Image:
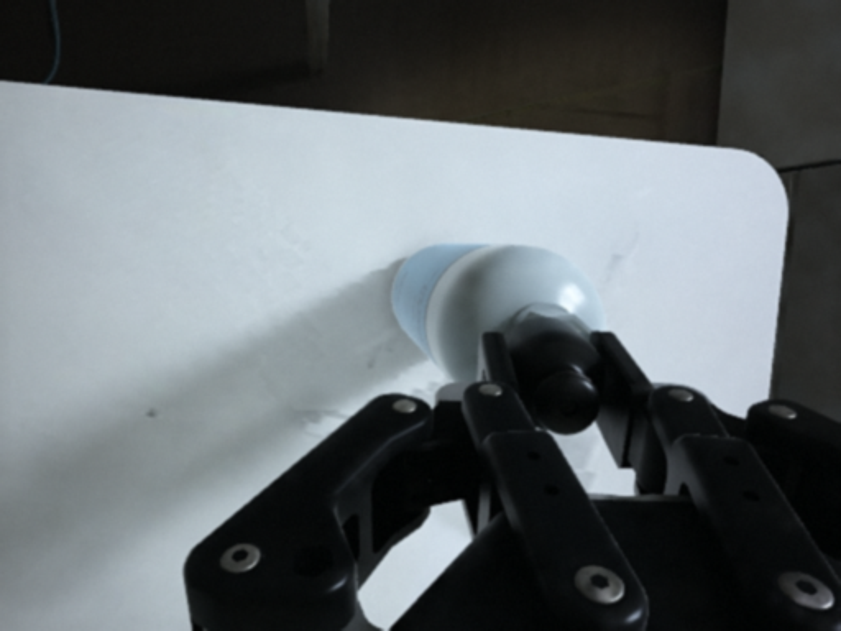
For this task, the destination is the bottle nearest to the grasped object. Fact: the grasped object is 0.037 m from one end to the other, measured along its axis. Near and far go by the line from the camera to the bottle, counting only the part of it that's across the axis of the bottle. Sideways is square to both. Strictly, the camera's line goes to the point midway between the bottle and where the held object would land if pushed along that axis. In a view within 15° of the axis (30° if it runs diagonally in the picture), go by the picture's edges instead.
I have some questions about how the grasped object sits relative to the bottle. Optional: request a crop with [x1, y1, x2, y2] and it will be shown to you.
[430, 210, 670, 450]
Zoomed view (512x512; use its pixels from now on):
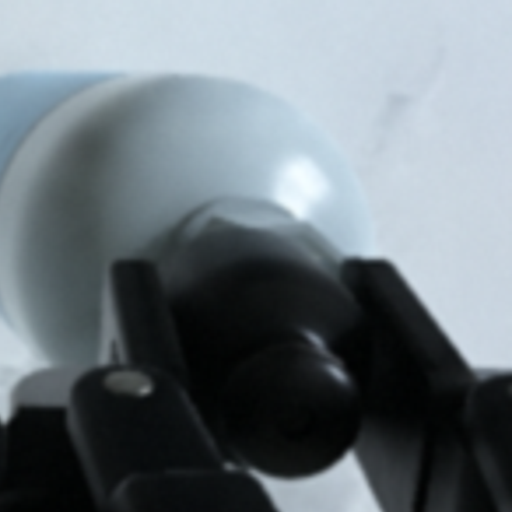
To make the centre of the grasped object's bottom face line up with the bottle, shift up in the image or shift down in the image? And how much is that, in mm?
up, 6.1 mm
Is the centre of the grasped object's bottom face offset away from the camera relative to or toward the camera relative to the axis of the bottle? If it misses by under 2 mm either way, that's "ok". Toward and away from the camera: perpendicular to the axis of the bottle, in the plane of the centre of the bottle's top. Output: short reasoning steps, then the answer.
Leading end at (236, 321), bottle at (283, 296)
Gap along the axis ≈ 7.0 mm
Pushed straight on, it lands at (218, 311)
Its miss has a component of 50.5 px toward the camera
Scale that way ≈ 6.47 px/mm
Offset = 50.5 / 6.47 = 7.8 mm
=> toward
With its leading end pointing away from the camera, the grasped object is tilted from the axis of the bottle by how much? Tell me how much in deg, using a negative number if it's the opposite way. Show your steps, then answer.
Leading end at (236, 321)
30 mm back along its center line: (284, 400)
If it were straight, that would be at (331, 372)
The difference has a component of 26.6 px toward the camera
At about 7.98 px/mm, that's 26.6 / 7.98 = 3.3 mm
Its rear end leans asin(3.3 / 30) = 6° that way, so its leading end points away from the camera
=> 6
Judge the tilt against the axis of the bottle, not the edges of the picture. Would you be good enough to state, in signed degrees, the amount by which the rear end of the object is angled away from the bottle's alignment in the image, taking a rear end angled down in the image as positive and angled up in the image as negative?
+10°
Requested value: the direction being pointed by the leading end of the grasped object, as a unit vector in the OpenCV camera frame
[0.02, -0.23, 0.97]
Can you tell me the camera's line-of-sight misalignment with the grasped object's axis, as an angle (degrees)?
21°
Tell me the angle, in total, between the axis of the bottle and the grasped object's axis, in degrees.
12°
